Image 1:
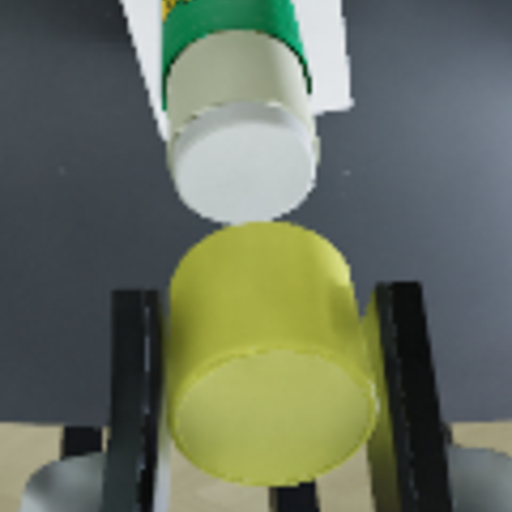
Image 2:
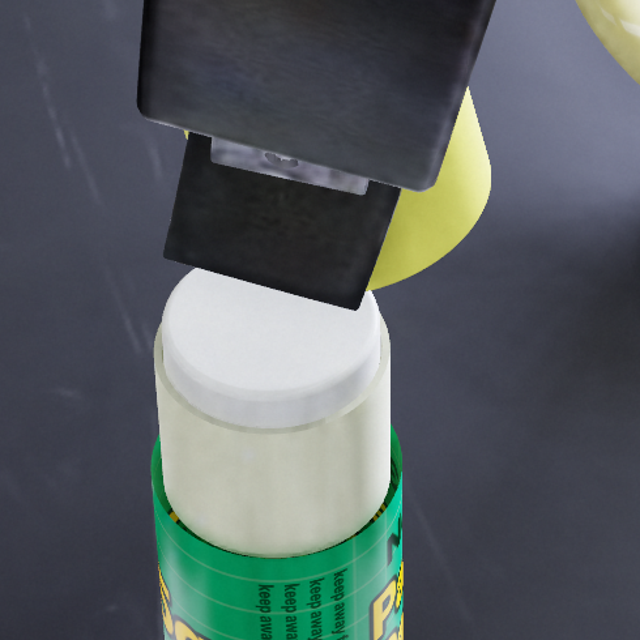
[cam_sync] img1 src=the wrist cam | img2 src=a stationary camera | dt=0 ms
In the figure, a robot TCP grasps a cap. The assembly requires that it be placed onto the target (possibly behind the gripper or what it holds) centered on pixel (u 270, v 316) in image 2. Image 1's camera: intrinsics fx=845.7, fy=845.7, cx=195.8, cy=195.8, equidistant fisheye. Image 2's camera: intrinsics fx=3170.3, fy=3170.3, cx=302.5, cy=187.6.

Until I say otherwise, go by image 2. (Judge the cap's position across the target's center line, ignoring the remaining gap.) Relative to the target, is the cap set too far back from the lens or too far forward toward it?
Too far forward toward the lens, 1.1 mm.
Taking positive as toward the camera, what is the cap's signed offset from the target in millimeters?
+1.1 mm
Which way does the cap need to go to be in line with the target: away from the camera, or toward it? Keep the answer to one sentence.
It needs to go away from the camera.
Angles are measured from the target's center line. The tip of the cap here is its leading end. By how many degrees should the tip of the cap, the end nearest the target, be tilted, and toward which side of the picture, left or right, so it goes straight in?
13° to the left
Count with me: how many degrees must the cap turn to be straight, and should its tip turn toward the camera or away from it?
2 degrees, away from the camera.
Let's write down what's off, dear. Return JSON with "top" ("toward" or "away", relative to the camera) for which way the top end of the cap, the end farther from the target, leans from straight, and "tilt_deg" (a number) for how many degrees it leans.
{"top": "away", "tilt_deg": 2}
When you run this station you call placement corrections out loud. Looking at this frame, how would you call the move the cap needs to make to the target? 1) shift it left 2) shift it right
1
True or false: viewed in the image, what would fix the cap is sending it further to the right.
False
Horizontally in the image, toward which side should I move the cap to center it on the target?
The left.
